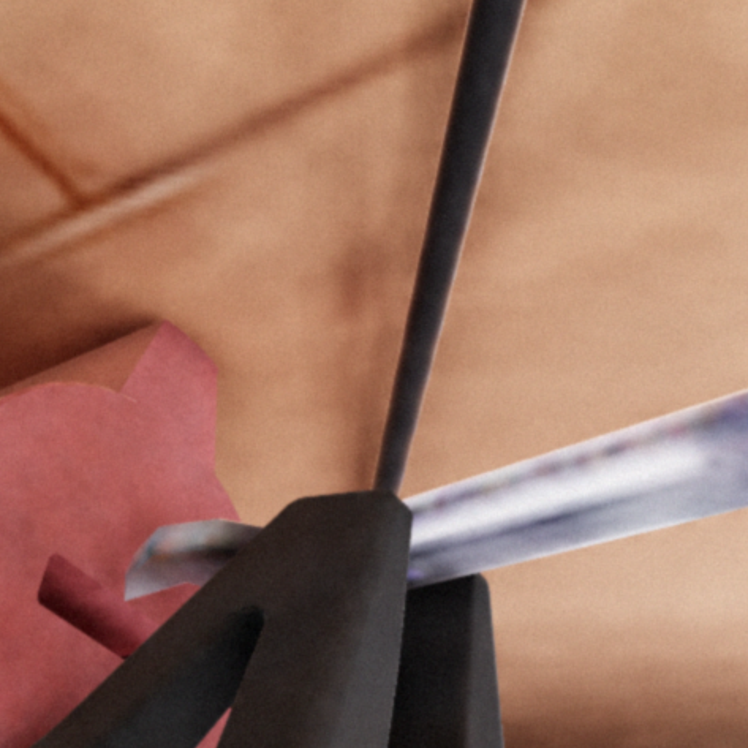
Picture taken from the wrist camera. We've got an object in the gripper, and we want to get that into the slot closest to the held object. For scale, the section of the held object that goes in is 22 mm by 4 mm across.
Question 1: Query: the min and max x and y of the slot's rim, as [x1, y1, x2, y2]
[35, 549, 191, 697]

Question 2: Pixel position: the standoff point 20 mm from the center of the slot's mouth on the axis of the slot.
(253, 599)

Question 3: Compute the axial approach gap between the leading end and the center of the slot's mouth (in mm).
2.1 mm

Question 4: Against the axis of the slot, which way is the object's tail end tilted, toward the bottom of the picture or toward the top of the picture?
up

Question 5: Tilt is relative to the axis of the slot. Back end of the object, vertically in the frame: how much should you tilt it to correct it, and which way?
2.7°, down

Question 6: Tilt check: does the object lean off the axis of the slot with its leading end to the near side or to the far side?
far side

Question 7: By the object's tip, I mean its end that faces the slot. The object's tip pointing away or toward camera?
away

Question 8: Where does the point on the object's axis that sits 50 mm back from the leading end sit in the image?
(521, 513)

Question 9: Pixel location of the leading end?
(161, 613)

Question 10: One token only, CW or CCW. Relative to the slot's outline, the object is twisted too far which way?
CW

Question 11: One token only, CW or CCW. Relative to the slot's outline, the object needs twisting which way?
CCW

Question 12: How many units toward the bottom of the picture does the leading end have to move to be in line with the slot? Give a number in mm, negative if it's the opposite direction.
+0.4

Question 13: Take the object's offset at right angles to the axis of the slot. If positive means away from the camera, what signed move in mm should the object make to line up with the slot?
-5.3 mm

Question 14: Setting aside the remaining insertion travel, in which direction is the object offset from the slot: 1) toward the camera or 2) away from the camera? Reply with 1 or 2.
2

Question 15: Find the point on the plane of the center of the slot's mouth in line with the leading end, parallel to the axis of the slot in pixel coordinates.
(148, 616)

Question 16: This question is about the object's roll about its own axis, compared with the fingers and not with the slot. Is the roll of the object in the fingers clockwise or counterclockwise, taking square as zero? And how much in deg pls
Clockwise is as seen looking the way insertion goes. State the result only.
clockwise, 1.2 deg

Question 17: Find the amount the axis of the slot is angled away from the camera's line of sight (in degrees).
45.3 deg

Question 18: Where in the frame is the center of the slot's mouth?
(118, 625)

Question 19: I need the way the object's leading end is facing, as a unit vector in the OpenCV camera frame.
[-0.62, 0.34, 0.70]
